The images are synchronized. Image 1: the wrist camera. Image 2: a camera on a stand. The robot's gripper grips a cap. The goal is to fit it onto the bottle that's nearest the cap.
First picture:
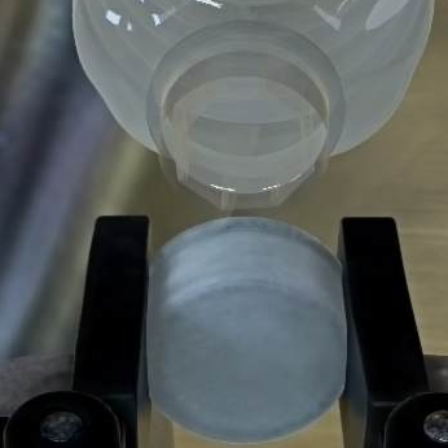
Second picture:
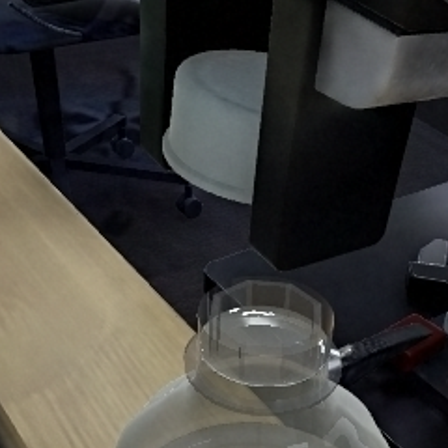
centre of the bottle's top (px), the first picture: (242, 152)
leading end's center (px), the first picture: (242, 309)
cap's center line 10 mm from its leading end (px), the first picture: (244, 356)
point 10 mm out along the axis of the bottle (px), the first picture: (241, 191)
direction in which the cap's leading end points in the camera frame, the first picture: [0.04, -0.55, 0.84]
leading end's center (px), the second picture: (257, 160)
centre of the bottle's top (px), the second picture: (266, 312)
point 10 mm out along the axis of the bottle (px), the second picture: (269, 265)
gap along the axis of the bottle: 30.9 mm
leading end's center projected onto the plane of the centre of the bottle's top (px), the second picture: (249, 321)
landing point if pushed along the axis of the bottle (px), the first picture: (248, 176)
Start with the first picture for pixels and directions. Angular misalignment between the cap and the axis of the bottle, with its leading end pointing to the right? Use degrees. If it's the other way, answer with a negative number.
-3
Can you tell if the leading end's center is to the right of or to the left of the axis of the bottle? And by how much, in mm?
right, 1.0 mm
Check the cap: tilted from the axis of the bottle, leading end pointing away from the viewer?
yes
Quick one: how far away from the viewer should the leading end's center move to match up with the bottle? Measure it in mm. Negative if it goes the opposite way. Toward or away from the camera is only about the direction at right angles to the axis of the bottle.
-4.3
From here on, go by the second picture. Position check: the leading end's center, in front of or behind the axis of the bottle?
in front
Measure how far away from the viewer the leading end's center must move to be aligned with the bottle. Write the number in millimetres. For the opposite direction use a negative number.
3.3
